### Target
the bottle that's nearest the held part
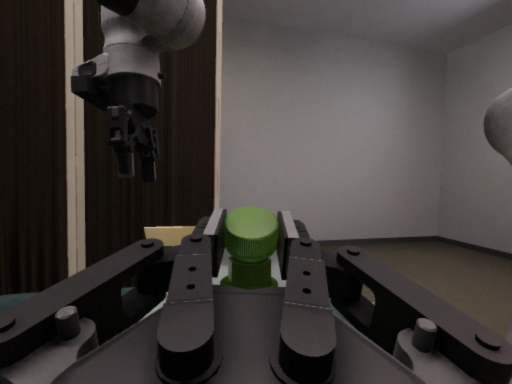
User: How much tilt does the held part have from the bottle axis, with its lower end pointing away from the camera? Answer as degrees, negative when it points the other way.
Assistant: +30.6
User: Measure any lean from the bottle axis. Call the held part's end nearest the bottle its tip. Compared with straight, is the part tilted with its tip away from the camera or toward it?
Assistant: It's tilted with its tip away from the camera.
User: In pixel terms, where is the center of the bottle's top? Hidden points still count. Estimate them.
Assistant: (249, 258)
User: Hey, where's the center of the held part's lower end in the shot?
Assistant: (251, 242)
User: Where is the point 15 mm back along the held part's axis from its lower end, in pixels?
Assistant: (251, 222)
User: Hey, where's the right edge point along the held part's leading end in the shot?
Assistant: (277, 242)
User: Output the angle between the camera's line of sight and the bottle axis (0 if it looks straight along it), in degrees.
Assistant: 73.3 degrees
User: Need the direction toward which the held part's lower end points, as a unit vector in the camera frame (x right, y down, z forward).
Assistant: [-0.03, 0.83, 0.55]
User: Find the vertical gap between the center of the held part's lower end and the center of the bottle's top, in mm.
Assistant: 9.6 mm
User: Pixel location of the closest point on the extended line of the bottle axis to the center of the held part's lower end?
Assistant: (250, 242)
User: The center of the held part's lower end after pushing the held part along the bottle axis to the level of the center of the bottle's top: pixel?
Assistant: (250, 258)
